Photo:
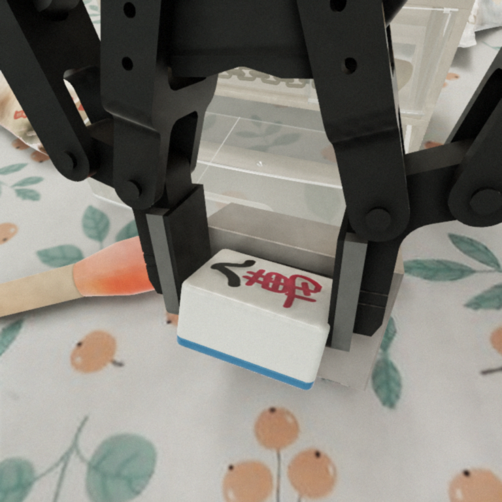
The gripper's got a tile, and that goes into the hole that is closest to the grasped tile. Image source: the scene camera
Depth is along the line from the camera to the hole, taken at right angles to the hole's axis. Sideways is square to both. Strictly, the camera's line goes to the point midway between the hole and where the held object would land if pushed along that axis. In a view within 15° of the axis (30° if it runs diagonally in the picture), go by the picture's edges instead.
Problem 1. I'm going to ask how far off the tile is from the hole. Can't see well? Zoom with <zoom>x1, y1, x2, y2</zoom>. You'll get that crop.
<zoom>150, 180, 410, 440</zoom>
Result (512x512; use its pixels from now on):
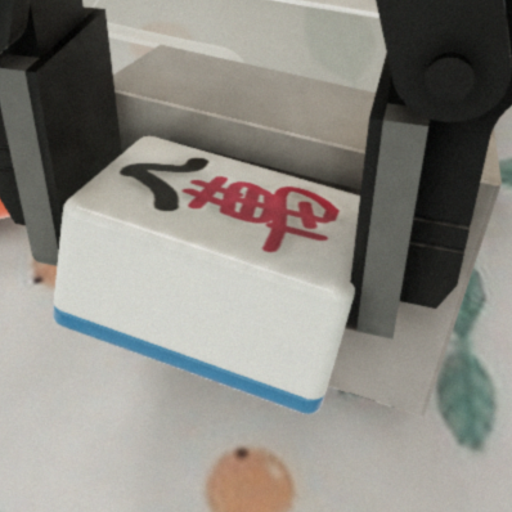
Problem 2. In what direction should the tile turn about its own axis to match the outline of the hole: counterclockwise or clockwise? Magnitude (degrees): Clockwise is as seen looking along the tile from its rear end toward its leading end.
counterclockwise, 1.5 degrees
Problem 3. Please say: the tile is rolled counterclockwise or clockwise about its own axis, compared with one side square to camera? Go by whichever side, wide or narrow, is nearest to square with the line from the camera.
counterclockwise
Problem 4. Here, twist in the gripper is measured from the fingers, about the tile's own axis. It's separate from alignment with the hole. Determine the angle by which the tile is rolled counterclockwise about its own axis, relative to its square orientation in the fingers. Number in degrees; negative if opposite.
-7.5
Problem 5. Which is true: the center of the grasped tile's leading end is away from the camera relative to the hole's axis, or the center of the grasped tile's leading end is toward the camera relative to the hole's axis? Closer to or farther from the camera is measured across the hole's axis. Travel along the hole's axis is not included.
toward
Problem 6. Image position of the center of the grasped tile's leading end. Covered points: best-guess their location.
(245, 216)
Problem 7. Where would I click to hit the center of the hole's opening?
(245, 218)
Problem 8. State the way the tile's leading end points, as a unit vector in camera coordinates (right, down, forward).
[0.31, -0.33, 0.89]
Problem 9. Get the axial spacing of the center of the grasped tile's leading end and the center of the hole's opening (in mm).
2.0 mm
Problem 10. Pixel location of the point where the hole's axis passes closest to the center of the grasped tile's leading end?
(242, 223)
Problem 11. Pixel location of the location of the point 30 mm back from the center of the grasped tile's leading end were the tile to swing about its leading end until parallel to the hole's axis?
(192, 306)
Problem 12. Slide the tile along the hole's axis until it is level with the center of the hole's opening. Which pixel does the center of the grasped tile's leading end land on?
(248, 211)
